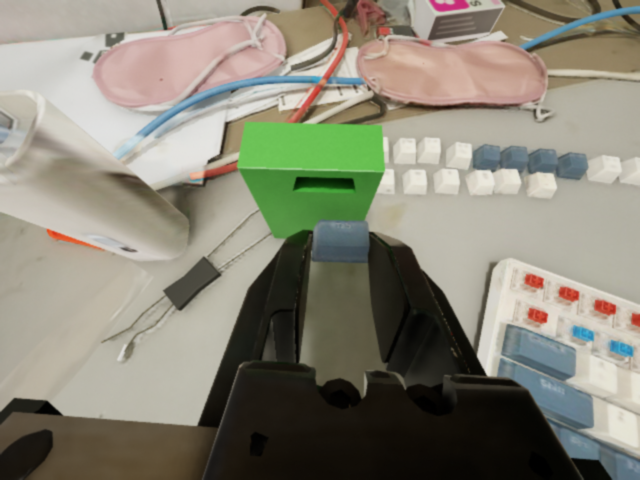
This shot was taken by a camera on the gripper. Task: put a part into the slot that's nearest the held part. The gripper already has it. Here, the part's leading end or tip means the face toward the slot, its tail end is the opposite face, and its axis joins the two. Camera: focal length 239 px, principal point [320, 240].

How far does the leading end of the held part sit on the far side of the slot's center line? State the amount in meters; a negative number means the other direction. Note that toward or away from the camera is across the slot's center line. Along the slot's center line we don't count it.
+0.0095
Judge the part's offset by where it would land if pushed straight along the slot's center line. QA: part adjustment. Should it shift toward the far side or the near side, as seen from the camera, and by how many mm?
Near side, 9.5 mm
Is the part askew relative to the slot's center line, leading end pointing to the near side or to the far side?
Far side
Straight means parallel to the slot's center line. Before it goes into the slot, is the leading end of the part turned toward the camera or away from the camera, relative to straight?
away
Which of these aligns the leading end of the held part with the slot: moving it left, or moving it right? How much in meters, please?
Left, 0.0085 m
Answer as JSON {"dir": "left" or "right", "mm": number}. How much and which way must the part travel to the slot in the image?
{"dir": "left", "mm": 8.5}
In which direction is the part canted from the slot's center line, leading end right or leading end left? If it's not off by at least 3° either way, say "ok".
ok
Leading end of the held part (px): [342, 224]
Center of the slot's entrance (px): [324, 185]
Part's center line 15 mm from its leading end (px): [342, 251]
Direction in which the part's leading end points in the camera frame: [0.03, -0.85, 0.53]
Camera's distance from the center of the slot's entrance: 11.2 cm
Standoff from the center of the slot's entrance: 0.0150 m
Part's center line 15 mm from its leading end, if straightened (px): [342, 254]
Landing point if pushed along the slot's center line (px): [342, 196]
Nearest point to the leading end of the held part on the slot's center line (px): [323, 214]
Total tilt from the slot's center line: 12°
